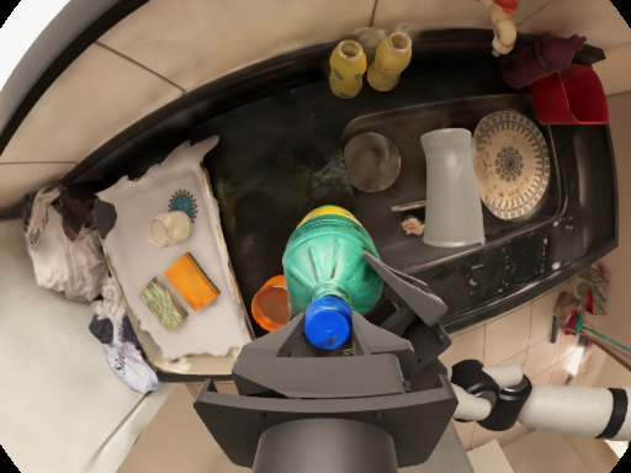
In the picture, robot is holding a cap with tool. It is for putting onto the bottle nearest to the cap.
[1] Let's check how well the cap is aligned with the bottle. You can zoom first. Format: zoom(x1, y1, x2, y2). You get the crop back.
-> zoom(250, 260, 380, 390)
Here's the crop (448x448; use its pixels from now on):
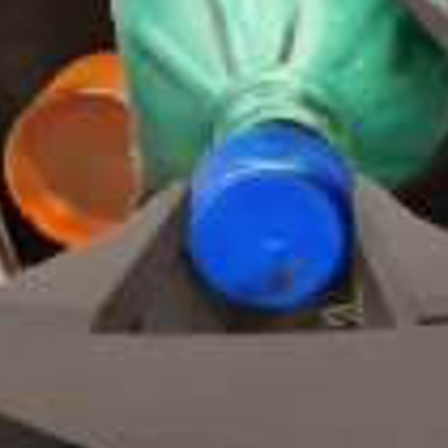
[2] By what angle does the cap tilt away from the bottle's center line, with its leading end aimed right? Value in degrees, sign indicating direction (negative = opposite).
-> 0
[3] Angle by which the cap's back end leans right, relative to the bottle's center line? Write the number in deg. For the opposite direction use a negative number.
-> 0
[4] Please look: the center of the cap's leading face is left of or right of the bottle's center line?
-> Left
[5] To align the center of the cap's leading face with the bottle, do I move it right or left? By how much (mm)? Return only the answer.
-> Right, 2.1 mm
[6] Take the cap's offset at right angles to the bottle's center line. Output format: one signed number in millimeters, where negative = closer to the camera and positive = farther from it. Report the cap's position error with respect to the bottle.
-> 4.3
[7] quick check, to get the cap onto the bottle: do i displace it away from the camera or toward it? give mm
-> toward the camera, 4.3 mm
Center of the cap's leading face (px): x=272, y=197
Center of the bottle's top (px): x=281, y=173
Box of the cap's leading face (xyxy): [190, 122, 354, 268]
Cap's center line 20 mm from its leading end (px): x=270, y=239
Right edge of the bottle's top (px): x=346, y=172
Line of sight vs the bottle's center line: 28°
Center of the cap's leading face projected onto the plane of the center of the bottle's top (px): x=272, y=191
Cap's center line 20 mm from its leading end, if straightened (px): x=271, y=247
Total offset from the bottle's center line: 4.7 mm
